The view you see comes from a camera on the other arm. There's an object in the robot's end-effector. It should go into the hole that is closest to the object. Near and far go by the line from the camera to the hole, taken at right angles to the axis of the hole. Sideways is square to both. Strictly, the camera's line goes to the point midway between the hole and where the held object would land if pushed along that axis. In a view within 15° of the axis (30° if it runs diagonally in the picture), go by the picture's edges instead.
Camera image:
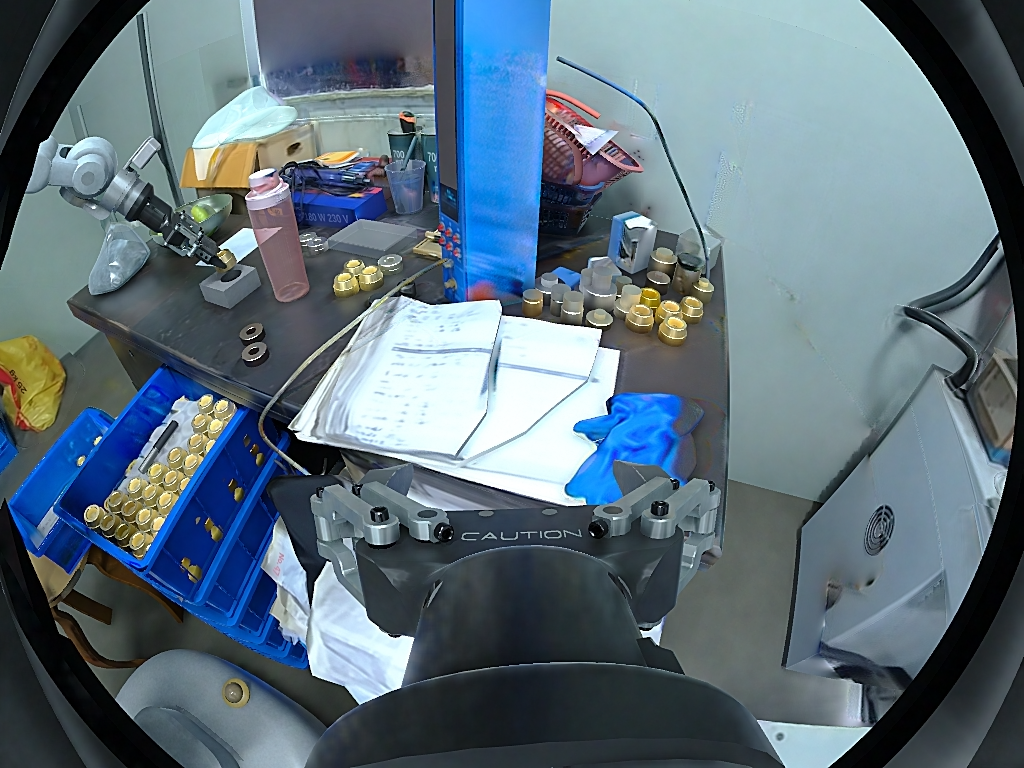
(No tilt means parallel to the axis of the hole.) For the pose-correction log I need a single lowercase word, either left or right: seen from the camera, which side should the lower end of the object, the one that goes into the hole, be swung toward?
left

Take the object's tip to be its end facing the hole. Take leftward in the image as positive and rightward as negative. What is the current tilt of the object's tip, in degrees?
-9°
